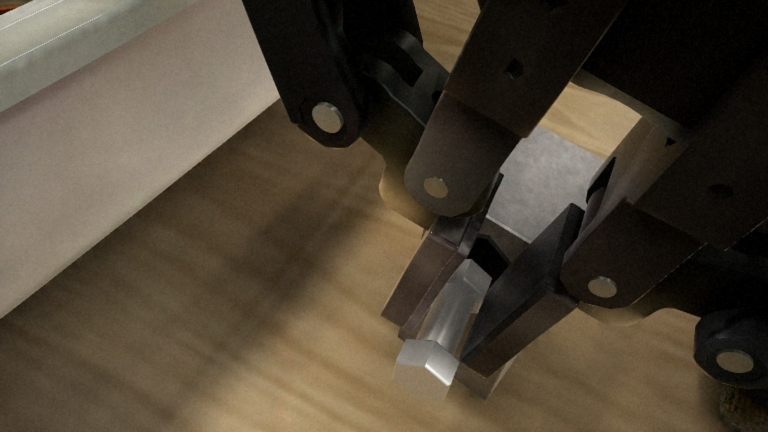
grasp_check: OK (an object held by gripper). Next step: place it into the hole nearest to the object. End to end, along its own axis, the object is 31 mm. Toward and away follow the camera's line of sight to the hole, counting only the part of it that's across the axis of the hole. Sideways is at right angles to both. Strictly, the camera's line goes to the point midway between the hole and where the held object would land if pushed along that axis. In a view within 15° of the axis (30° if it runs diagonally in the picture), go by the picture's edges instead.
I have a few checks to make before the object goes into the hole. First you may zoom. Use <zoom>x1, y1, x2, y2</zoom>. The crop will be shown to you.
<zoom>340, 212, 560, 432</zoom>
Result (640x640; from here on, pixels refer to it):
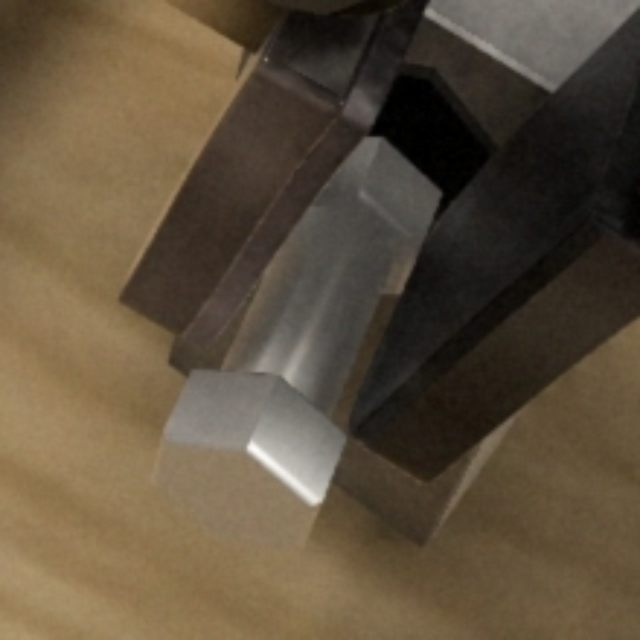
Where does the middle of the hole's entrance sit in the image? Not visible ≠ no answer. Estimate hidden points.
(406, 141)
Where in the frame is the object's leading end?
(365, 185)
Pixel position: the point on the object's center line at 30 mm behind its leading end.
(236, 483)
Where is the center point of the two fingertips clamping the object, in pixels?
(310, 306)
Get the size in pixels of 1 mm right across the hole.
12.5
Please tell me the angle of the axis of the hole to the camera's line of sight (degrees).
52°
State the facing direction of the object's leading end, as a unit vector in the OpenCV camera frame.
[0.39, -0.63, 0.67]
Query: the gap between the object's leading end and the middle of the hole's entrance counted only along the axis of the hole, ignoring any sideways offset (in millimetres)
4.2 mm
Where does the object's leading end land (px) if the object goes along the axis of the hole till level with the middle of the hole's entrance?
(392, 154)
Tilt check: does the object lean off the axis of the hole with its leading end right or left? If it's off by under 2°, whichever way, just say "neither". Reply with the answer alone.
left
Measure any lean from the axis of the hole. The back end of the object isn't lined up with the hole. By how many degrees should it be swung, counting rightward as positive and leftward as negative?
-13°
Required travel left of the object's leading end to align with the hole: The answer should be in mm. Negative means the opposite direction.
-0.2
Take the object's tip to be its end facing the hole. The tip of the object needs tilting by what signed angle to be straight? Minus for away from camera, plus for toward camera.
+6°
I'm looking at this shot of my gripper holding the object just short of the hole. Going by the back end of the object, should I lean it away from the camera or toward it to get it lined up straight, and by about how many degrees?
Away from the camera, 6°
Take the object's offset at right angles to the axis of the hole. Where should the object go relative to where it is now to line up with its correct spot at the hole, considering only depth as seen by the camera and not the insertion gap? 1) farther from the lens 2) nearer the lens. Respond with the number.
2
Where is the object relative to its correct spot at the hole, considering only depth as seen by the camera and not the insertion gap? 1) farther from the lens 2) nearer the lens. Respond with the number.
1
